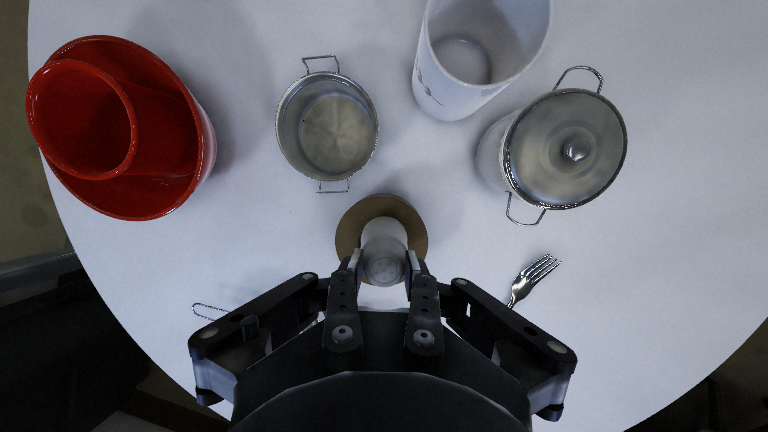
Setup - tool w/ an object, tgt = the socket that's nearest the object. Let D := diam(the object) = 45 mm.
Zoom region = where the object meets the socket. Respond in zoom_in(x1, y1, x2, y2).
zoom_in(310, 160, 440, 290)
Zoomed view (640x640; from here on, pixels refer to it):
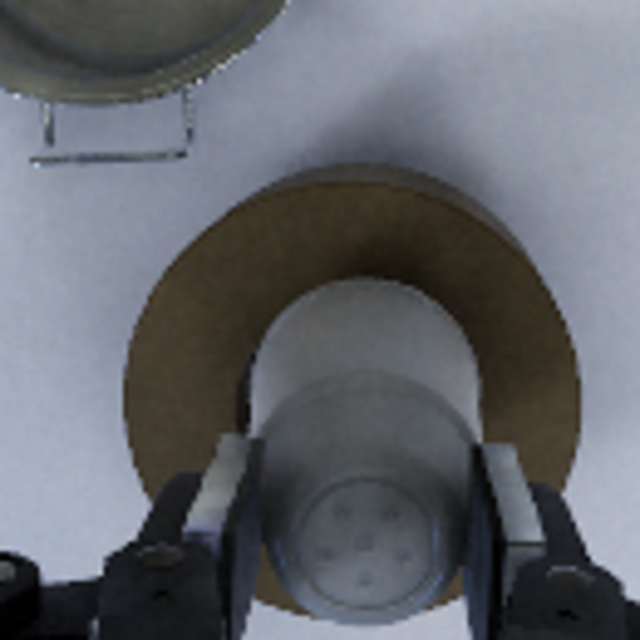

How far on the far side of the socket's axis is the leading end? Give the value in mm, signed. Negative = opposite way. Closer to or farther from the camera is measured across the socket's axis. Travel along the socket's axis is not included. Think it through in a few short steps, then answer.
Leading end at [364, 386], socket at [350, 411]
Gap along the axis ≈ 9.5 mm
Pushed straight in, it lands at [366, 373]
Its miss has a component of 40.5 px towards the camera
Scale that way ≈ 4.6 px/mm
Offset = 40.5 / 4.6 = 8.8 mm
Answer: -8.8

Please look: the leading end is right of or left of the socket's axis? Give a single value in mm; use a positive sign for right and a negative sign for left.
+2.0

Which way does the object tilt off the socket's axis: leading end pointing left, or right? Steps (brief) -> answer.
Leading end at [364, 386]
50 mm back along its center line: [365, 486]
If it were straight, that would be at [349, 478]
The difference has a component of 17.5 px right
At about 6.42 px/mm, that's 17.5 / 6.42 = 2.7 mm
Its rear end leans asin(2.7 / 50) = 3° that way, so its leading end points left
Answer: Left

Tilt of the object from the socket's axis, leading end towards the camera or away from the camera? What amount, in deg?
Towards, 1°

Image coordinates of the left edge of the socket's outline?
[235, 390]

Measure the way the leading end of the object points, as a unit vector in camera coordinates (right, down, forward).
[0.00, -0.22, 0.98]

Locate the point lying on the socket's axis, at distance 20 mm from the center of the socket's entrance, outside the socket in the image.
[343, 443]

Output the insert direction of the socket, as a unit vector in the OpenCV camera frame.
[0.05, -0.19, 0.98]
